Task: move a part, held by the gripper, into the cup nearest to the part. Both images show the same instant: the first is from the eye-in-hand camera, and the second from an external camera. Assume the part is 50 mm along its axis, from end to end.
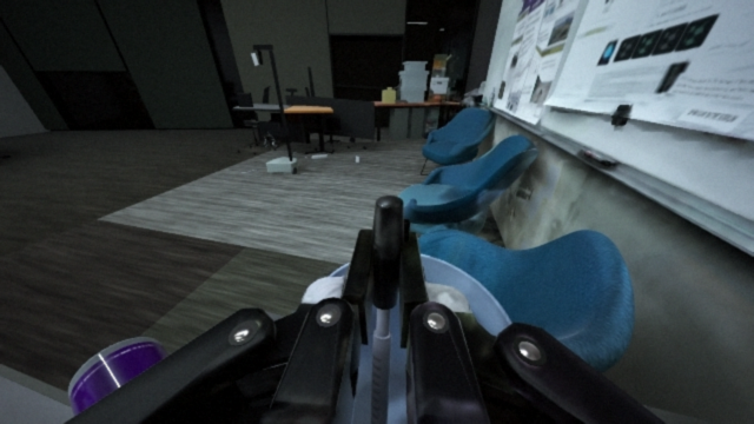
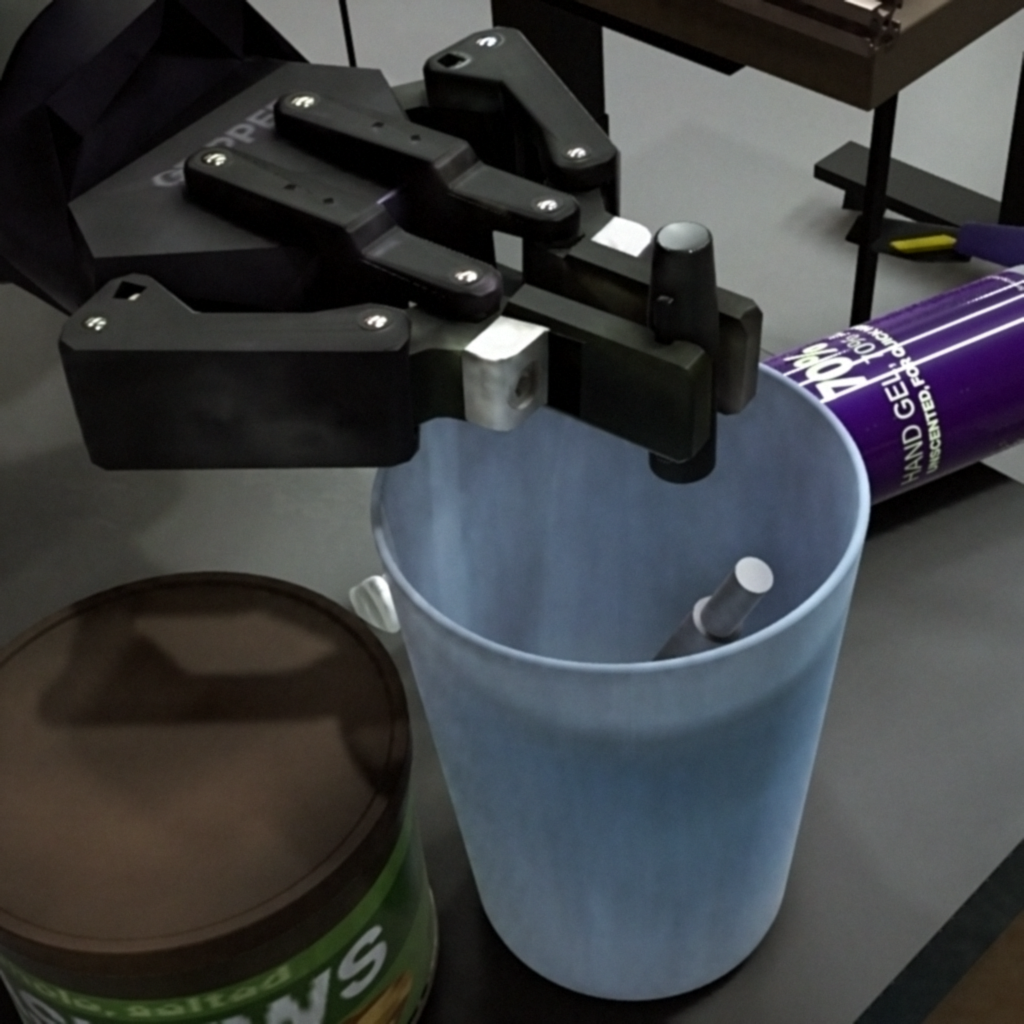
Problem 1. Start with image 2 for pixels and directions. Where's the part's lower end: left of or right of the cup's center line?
Right
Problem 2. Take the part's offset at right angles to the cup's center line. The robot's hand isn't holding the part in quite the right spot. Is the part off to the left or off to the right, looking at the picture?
It's off to the right.
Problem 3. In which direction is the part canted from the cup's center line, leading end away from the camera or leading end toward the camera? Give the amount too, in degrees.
Away, 1°
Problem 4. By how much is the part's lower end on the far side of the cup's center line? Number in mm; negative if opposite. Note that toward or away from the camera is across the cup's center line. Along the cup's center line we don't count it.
3.2
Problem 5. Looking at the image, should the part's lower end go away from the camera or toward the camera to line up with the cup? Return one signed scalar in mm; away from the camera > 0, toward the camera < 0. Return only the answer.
-3.2
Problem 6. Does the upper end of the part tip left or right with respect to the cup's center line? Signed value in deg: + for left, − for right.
0
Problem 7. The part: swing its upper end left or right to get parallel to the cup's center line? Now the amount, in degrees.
0°
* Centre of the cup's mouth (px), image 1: (404, 320)
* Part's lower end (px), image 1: (384, 298)
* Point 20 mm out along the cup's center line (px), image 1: (408, 287)
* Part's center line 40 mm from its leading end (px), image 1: (388, 223)
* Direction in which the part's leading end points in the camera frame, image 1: [-0.02, 0.87, 0.49]
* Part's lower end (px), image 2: (682, 462)
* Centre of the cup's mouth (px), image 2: (617, 485)
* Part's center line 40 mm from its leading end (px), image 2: (683, 284)
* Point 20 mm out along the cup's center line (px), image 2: (614, 400)
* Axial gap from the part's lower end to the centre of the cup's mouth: 2.5 mm
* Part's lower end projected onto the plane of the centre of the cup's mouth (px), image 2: (682, 472)
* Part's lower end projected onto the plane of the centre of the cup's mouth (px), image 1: (384, 302)
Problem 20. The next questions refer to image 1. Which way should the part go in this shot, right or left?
It should go right.
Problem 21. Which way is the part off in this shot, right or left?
It's off to the left.
